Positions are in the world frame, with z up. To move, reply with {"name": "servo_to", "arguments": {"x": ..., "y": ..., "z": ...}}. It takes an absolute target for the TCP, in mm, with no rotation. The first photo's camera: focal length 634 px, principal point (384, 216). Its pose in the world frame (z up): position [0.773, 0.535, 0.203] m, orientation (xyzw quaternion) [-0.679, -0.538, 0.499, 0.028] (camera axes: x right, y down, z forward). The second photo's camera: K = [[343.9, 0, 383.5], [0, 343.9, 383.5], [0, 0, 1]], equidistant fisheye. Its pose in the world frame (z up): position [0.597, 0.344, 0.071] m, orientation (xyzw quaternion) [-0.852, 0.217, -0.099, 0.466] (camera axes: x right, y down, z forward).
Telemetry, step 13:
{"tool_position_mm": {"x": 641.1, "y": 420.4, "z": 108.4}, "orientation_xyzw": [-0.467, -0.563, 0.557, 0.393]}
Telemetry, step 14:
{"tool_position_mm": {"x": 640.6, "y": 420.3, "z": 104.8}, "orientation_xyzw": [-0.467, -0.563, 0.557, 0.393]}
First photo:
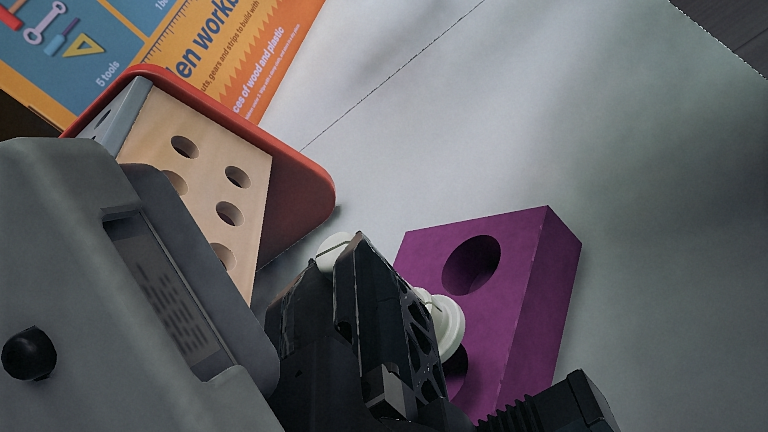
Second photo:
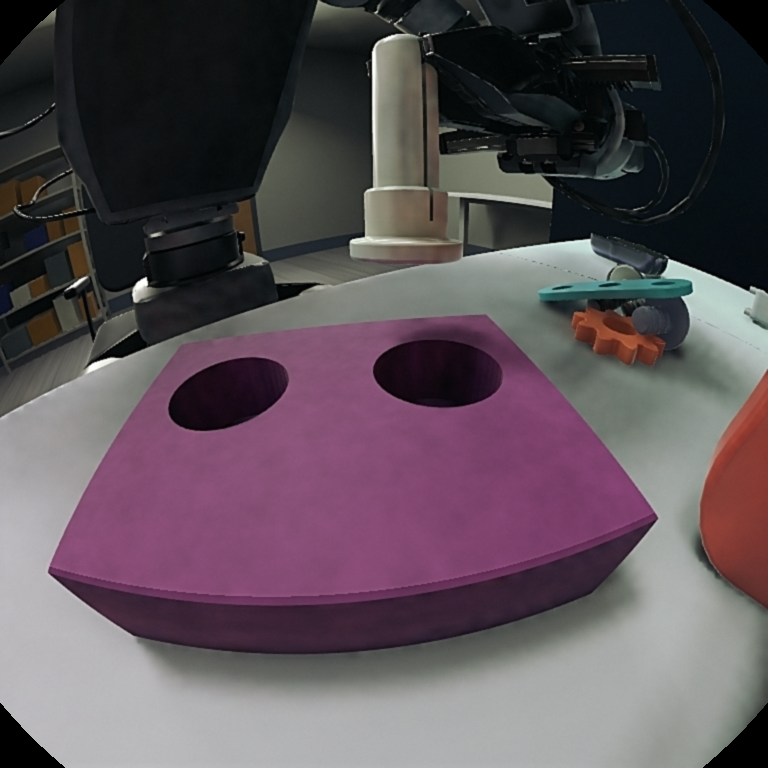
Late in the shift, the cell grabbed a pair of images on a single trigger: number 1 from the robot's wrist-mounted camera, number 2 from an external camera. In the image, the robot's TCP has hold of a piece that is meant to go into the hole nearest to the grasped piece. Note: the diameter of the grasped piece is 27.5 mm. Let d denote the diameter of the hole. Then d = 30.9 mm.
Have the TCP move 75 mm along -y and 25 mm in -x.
{"name": "servo_to", "arguments": {"x": 615.6, "y": 345.3, "z": 104.8}}

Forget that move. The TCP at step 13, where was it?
{"x": 641.1, "y": 420.4, "z": 108.4}

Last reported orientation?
[-0.467, -0.563, 0.557, 0.393]

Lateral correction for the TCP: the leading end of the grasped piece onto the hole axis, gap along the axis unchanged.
{"name": "servo_to", "arguments": {"x": 639.5, "y": 403.9, "z": 104.8}}
